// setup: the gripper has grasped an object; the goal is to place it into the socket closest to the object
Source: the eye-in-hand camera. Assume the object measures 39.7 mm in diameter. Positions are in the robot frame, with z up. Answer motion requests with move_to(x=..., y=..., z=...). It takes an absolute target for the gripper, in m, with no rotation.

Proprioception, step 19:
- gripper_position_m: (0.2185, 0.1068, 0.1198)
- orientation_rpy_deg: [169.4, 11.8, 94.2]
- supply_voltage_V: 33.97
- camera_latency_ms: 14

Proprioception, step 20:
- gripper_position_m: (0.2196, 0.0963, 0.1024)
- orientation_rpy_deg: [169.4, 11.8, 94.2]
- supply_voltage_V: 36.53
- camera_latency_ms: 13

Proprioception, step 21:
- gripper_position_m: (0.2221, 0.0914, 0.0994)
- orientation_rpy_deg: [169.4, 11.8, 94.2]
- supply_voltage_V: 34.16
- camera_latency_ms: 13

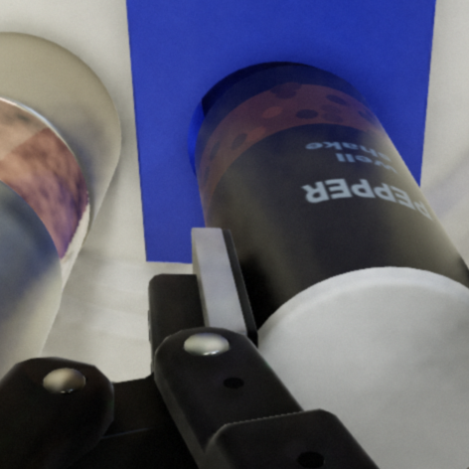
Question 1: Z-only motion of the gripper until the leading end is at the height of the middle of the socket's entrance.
move_to(x=0.2221, y=0.0914, z=0.0920)
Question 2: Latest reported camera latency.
13 ms
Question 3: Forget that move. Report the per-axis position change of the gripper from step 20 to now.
(0.0025, -0.0049, -0.0030)
